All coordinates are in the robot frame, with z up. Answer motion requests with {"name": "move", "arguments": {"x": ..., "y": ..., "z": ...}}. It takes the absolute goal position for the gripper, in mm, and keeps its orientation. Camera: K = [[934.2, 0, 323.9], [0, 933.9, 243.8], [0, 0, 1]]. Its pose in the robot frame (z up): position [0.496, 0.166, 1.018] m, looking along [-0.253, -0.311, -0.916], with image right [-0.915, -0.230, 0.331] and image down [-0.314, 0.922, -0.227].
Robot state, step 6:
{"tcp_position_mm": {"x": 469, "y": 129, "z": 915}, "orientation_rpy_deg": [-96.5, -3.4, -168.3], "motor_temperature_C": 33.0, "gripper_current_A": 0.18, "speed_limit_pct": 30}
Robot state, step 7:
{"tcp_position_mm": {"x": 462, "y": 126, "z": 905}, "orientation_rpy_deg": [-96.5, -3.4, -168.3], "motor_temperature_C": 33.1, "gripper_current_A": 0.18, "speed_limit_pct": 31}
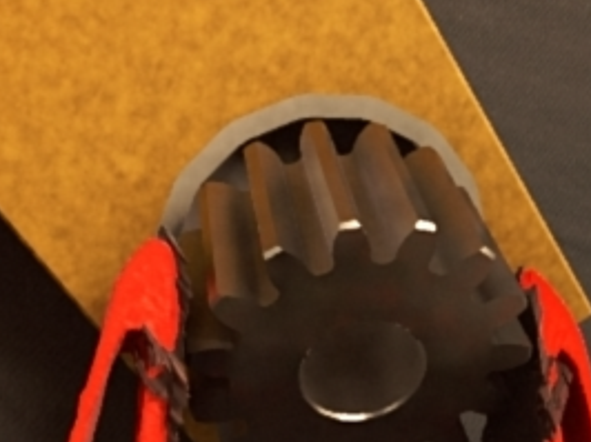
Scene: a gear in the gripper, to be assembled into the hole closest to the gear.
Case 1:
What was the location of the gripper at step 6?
{"x": 469, "y": 129, "z": 915}
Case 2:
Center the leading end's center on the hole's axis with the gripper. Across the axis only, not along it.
{"name": "move", "arguments": {"x": 460, "y": 129, "z": 903}}
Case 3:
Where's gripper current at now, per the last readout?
0.18 A
